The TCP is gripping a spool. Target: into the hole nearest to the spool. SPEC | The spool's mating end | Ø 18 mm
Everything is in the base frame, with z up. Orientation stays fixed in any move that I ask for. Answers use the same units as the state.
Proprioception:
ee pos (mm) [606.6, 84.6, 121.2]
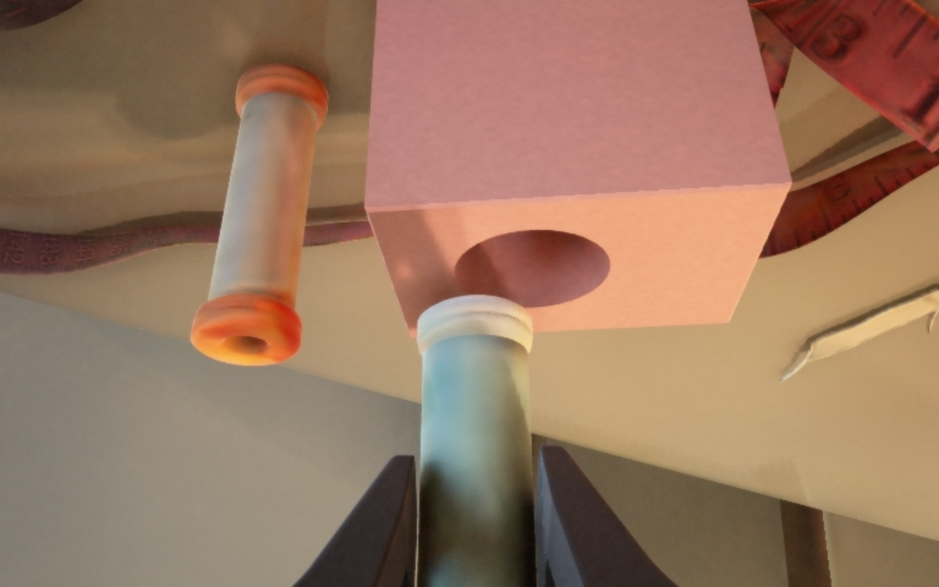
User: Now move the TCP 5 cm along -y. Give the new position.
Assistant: [606.6, 34.6, 121.2]
